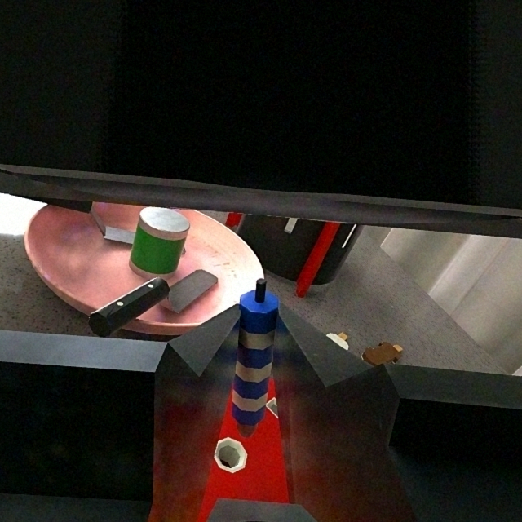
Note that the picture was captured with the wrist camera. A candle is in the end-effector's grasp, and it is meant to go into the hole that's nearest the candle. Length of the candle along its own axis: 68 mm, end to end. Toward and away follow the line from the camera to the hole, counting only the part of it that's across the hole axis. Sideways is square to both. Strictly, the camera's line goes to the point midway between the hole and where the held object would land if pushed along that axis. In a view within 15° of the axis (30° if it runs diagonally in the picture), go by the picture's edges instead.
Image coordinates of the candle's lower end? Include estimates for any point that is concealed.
[246, 431]
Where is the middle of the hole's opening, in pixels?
[230, 454]
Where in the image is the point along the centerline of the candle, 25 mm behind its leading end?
[250, 384]
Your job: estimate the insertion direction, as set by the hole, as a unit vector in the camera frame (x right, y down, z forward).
[-0.35, 0.81, 0.47]
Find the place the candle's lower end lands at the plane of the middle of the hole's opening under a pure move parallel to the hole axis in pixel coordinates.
[229, 460]
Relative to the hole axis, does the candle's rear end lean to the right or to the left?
left
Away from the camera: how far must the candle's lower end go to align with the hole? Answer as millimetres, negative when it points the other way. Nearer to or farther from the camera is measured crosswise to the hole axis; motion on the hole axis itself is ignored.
2
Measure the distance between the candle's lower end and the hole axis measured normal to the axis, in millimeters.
3
